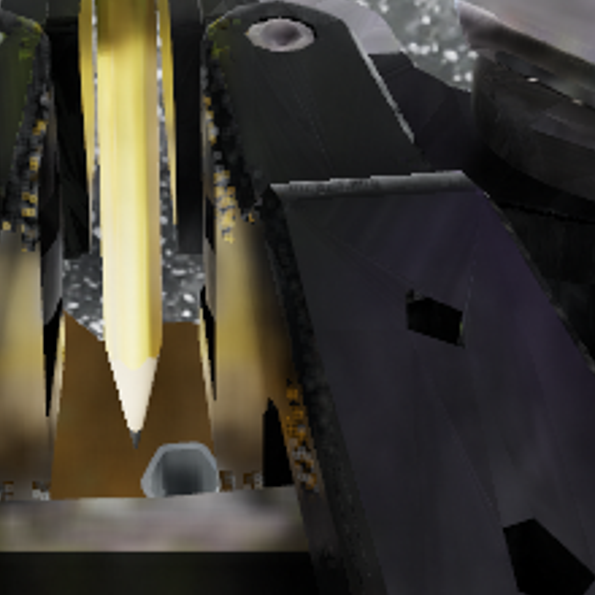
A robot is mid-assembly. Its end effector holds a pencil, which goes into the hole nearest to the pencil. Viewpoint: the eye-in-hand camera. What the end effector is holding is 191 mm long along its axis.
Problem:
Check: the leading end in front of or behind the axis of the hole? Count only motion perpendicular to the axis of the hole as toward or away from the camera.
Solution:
behind
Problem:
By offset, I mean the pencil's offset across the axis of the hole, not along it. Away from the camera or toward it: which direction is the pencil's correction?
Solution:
Toward the camera.
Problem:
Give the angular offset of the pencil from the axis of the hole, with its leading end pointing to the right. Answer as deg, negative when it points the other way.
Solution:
-1
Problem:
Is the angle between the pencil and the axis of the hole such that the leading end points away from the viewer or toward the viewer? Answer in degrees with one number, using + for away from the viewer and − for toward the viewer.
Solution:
0
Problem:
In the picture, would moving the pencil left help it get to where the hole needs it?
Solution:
No
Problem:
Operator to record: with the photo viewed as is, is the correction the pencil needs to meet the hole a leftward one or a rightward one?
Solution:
Rightward
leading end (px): [136, 446]
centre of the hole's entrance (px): [184, 480]
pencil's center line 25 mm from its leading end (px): [132, 278]
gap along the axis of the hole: 1.8 mm
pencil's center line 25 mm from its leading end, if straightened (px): [128, 277]
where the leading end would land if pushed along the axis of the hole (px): [136, 458]
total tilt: 1°
